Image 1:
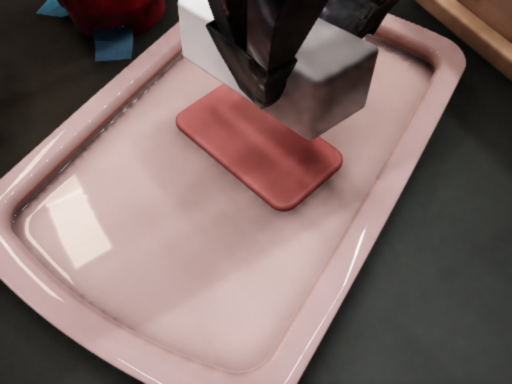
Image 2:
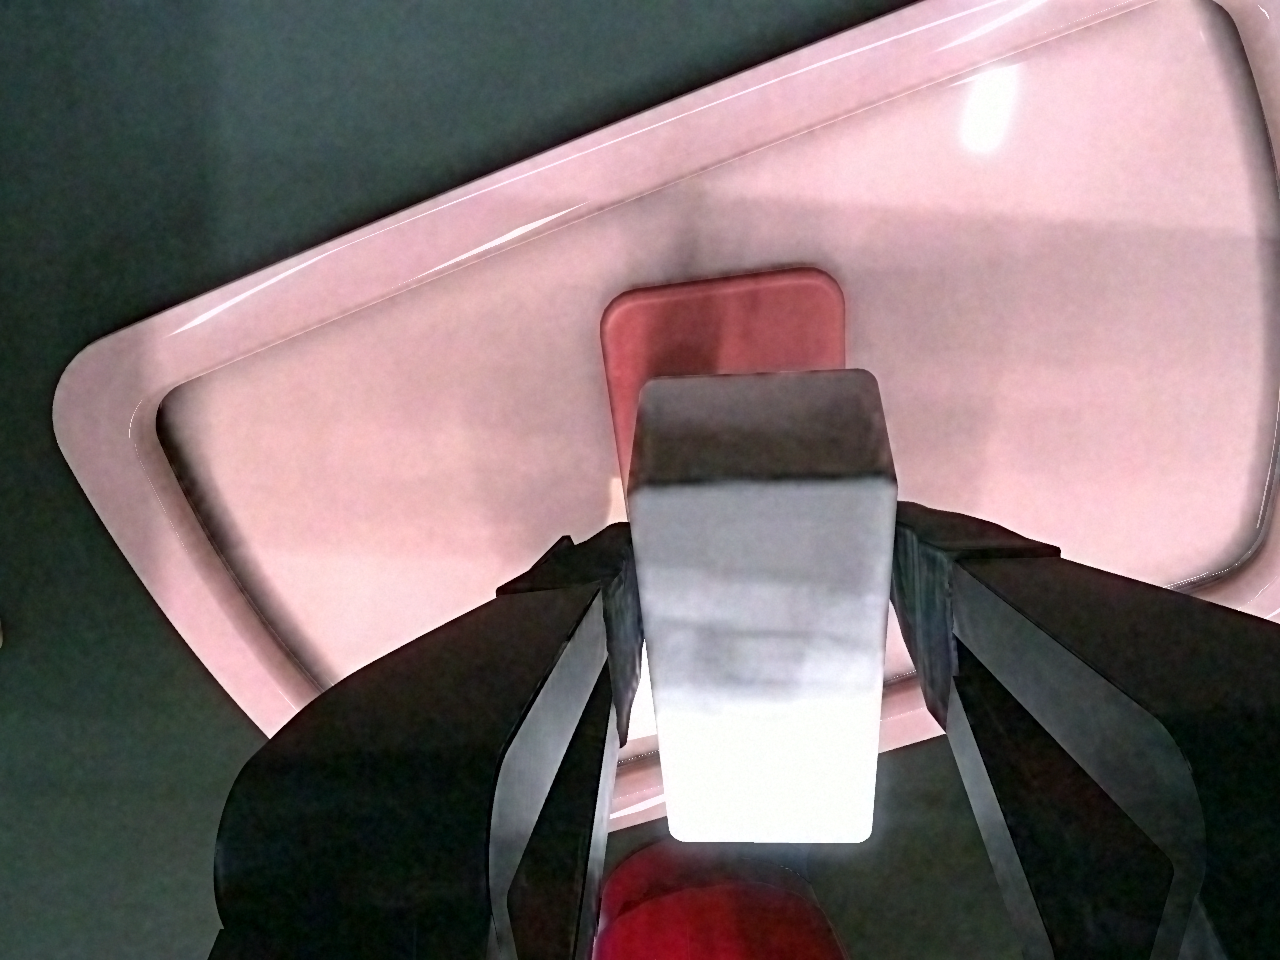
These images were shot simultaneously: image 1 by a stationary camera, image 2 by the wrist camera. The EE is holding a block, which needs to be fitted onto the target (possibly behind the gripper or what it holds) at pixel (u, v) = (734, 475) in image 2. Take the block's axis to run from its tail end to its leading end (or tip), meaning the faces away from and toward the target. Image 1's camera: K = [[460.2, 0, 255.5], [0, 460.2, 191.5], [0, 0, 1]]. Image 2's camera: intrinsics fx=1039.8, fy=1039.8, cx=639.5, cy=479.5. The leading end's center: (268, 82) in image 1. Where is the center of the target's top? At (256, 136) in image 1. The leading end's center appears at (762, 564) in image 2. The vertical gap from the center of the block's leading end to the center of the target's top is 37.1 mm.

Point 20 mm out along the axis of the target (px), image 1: (255, 105)
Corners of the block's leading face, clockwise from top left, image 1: (182, 59), (237, 35), (364, 109), (309, 144)
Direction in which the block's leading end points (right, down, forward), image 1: [-0.02, 0.68, 0.73]
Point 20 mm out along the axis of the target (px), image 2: (750, 538)
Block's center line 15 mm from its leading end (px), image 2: (764, 636)
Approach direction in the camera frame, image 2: [-0.06, -0.55, 0.84]
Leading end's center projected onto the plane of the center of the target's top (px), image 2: (730, 440)
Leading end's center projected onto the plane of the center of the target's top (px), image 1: (268, 144)
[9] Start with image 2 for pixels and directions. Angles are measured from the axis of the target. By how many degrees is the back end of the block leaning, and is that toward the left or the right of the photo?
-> 8°, toward the left.
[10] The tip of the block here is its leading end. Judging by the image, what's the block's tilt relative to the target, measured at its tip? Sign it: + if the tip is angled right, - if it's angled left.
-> 8°
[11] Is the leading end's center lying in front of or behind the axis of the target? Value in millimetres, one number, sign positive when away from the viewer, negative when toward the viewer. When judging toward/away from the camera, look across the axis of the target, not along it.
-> -7.6
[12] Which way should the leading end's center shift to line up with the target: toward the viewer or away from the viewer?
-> Away
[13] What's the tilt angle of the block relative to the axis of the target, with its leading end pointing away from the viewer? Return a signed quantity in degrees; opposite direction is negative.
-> -3
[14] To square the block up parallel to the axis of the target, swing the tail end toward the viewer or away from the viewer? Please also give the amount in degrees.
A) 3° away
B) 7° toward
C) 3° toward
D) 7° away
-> C
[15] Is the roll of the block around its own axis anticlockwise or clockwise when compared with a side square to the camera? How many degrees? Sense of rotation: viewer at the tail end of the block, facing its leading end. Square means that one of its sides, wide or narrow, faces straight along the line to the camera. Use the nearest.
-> 0°
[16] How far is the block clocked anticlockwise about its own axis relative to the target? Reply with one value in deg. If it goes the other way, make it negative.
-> -1
